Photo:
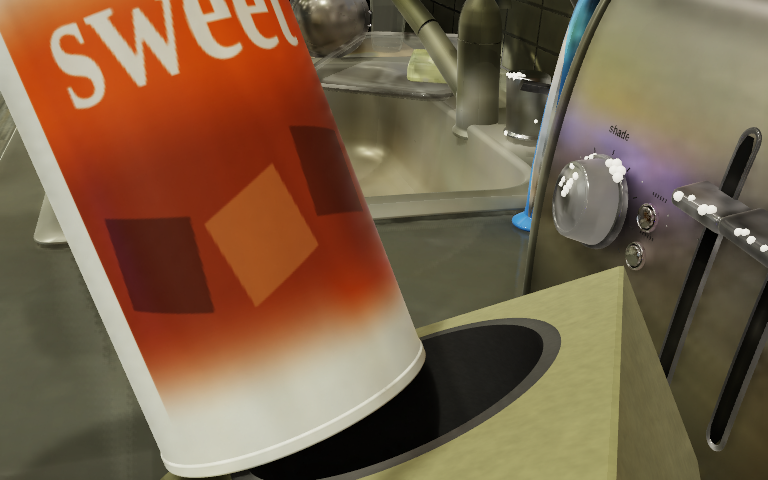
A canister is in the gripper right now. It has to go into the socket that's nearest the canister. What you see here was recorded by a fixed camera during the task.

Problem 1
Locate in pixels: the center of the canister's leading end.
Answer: (297,401)
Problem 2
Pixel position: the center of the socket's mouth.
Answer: (393,393)
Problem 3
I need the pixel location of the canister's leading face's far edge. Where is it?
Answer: (290,368)
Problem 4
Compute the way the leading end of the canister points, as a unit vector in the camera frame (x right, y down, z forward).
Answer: [0.35, 0.93, 0.13]
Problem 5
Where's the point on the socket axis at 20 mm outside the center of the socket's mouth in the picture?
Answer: (362,320)
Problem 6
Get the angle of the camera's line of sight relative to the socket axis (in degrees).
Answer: 73 degrees
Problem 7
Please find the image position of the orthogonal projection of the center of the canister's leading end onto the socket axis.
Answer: (390,386)
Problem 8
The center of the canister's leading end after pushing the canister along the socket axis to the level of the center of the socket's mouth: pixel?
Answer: (299,406)
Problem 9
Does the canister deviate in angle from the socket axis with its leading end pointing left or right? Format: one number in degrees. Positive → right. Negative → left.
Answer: -1
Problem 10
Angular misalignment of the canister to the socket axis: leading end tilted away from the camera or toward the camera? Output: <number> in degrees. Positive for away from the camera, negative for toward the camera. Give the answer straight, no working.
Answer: 1
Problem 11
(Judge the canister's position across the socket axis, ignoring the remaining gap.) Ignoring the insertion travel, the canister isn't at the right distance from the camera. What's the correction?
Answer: Bring it closer to the camera.
